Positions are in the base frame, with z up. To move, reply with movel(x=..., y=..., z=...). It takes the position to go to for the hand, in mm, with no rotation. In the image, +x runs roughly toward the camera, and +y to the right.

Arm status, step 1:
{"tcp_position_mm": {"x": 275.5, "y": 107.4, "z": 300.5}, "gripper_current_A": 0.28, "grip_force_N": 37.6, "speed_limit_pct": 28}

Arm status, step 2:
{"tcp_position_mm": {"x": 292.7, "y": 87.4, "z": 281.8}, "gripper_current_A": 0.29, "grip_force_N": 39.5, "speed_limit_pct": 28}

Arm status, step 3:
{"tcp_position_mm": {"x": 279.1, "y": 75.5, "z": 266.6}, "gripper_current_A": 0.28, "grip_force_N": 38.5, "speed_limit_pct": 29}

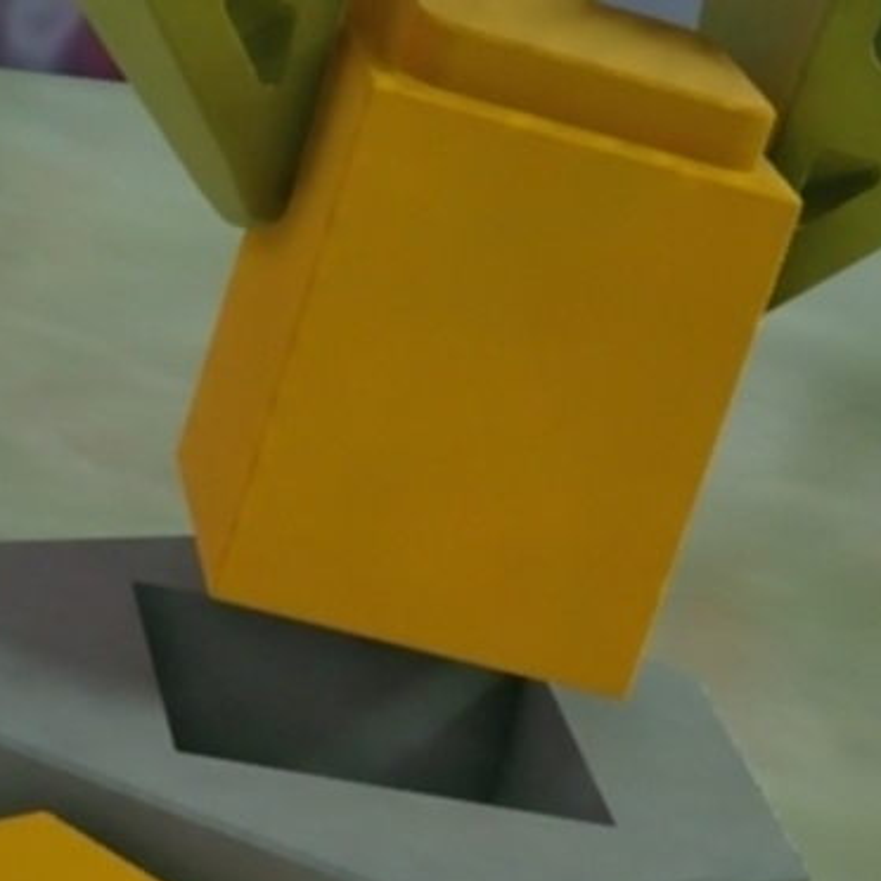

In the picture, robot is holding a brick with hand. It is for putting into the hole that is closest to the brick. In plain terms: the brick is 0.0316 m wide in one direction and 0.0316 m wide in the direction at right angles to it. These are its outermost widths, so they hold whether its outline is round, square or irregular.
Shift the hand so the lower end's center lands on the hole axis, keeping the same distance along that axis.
movel(x=284.1, y=75.2, z=266.6)

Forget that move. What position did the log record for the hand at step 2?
{"x": 292.7, "y": 87.4, "z": 281.8}

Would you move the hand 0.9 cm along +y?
movel(x=279.1, y=84.5, z=266.6)

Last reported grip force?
38.5 N
